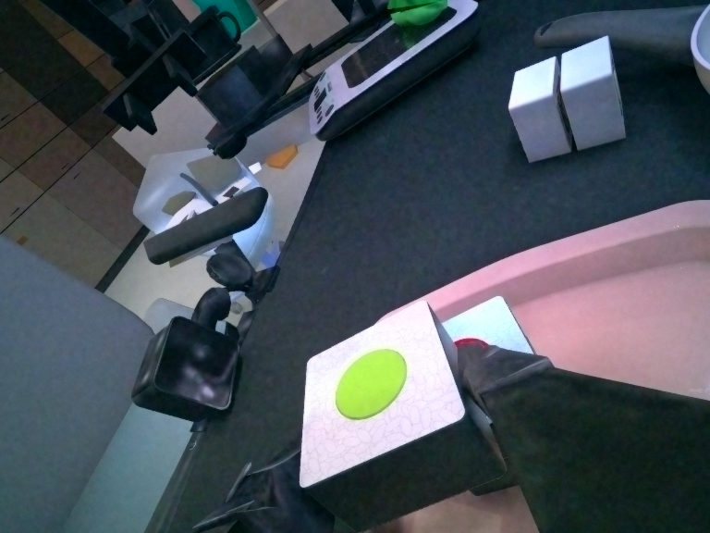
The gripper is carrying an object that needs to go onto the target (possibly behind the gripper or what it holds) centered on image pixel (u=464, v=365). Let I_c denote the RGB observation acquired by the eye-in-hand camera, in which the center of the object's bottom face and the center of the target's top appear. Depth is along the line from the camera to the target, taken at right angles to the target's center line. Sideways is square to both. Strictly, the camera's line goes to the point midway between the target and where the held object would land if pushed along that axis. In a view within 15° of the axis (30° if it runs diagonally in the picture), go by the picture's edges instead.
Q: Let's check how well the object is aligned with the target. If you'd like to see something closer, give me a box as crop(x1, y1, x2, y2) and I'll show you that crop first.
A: crop(210, 103, 640, 533)
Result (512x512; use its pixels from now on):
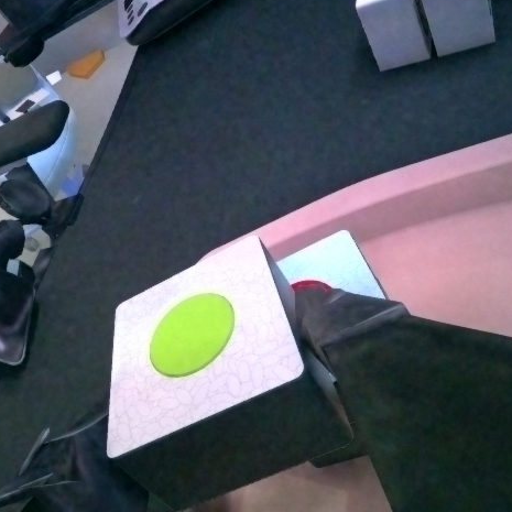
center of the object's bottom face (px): (242, 392)
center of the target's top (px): (302, 313)
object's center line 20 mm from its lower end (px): (193, 335)
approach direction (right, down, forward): [0.54, 0.63, 0.56]
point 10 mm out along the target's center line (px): (285, 291)
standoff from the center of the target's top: 9.3 mm
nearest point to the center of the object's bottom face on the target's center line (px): (286, 293)
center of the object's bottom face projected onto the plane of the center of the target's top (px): (262, 409)
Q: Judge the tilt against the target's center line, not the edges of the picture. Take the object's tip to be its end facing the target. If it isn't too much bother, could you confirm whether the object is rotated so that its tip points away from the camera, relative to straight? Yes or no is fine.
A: No
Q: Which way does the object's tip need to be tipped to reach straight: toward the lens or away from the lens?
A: Away from the lens, by 7°.
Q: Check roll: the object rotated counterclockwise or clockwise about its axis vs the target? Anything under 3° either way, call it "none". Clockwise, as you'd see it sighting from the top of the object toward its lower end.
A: none
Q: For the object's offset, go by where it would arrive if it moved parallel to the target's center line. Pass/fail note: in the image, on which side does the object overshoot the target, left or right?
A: Left
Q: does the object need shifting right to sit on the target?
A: yes
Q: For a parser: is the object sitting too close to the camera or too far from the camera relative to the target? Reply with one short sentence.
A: It is too close to the camera.
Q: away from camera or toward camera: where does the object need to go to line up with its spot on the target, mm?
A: away from camera, 10.2 mm
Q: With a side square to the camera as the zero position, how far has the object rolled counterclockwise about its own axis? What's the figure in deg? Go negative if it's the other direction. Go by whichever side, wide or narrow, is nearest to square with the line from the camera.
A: -24
